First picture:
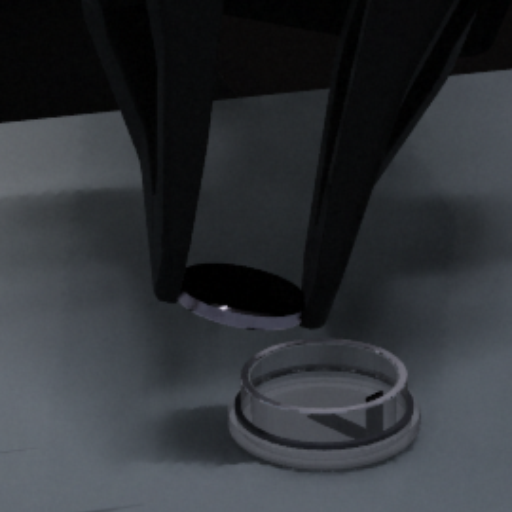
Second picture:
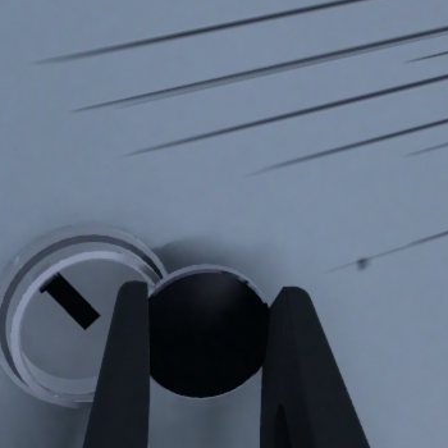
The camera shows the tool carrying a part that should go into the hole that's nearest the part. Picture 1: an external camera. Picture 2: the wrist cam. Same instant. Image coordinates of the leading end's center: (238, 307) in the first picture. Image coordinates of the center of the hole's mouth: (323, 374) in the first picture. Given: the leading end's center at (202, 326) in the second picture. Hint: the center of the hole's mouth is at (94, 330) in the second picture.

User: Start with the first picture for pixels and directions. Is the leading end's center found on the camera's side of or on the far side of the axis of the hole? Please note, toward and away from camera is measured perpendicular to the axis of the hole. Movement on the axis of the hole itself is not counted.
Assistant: camera's side
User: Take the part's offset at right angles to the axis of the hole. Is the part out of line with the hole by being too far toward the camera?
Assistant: Yes
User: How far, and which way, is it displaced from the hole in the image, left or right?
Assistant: 13 mm left
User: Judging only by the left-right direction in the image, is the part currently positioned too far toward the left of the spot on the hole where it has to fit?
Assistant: Yes
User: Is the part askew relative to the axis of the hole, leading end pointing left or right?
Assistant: left
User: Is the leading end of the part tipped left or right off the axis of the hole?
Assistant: left
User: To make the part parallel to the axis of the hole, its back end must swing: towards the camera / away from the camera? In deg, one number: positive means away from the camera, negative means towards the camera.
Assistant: -4
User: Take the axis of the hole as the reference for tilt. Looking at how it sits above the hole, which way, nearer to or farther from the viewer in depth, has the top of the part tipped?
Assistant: Away from the viewer
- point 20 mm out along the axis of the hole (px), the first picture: (323, 253)
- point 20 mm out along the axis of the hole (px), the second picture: (126, 382)
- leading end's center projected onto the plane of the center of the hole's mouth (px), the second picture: (174, 297)
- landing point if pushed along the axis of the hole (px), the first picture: (240, 389)
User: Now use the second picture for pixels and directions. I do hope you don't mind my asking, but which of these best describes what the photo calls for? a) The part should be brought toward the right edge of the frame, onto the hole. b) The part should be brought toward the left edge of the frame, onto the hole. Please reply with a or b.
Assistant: b
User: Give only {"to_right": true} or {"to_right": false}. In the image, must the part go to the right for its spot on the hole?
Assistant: {"to_right": false}
